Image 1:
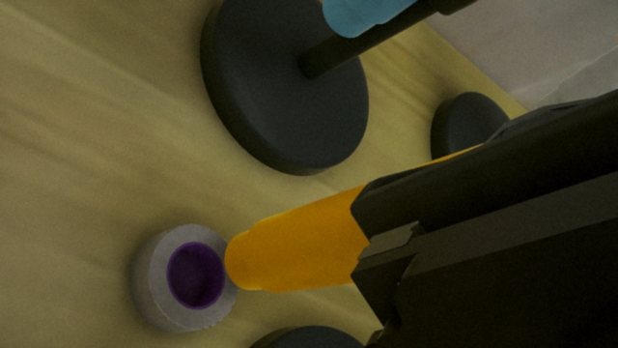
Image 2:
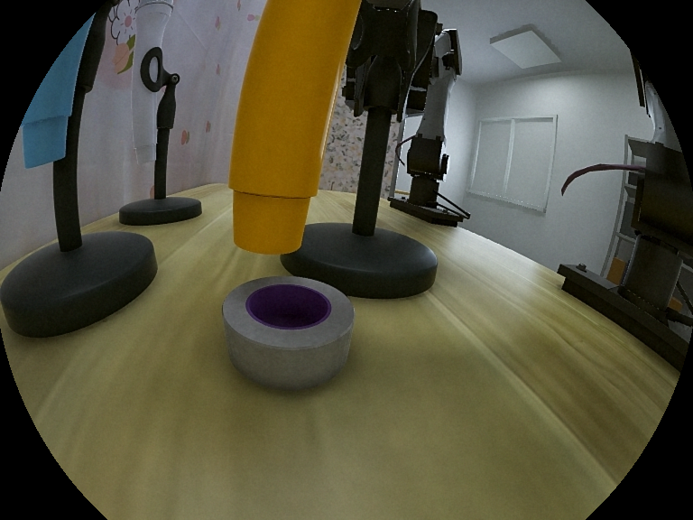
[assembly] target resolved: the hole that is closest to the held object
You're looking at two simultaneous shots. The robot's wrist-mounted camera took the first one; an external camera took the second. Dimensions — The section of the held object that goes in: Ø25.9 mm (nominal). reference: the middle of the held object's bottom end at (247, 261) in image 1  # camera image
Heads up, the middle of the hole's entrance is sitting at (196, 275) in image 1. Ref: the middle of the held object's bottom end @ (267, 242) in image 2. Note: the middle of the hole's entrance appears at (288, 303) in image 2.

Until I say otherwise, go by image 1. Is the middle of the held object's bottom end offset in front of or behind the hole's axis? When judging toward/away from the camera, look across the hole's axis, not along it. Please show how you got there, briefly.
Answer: Image 1: leading end at (247, 261), hole at (196, 275)
Image 2: leading end at (267, 242), hole at (288, 303)
Let g be the gap along the axis, d the offset away from image 1's camera, and s the offset downward in image 1
s ≈ 0.1 mm
In image 1 it looks 22.1 mm out along the axis: 0.54 g + 0.84 d = 22.1
In image 2 it looks 20.9 mm out along the axis: 0.86 g + 0.42 d + 0.3 s = 20.9
Solving: g = 16.6 mm, d = 15.6 mm
=> behind
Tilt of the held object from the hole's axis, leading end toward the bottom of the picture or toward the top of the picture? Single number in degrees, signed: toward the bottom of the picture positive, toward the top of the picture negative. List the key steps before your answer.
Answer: Leading end at (247, 261)
50 mm back along its center line: (325, 242)
If it were straight, that would be at (328, 239)
The difference has a component of 3.0 px toward the bottom of the picture
At about 2.73 px/mm, that's 3.0 / 2.73 = 1.1 mm
Its tail end leans asin(1.1 / 50) = 1° that way, so its leading end points toward the top of the picture
=> -1
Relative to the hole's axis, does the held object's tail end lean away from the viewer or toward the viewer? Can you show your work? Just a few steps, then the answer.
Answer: Leading end at (247, 261)
50 mm back along its center line: (325, 242)
If it were straight, that would be at (328, 239)
The difference has a component of 3.5 px toward the viewer
At about 1.91 px/mm, that's 3.5 / 1.91 = 1.8 mm
Its tail end leans asin(1.8 / 50) = 2° that way, so its leading end points away from the viewer
=> toward
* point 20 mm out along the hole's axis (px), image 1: (223, 268)
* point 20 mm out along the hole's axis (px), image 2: (291, 246)
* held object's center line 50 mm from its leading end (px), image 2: (287, 99)
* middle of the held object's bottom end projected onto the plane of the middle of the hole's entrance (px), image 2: (266, 285)
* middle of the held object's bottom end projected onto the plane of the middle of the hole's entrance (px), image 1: (225, 267)
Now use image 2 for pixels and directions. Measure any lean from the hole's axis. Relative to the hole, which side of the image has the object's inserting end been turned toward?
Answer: Left
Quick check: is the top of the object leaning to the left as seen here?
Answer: No.
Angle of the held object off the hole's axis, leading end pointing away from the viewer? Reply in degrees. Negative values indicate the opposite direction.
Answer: 1
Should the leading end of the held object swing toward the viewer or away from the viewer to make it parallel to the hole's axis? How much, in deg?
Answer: toward, 1°
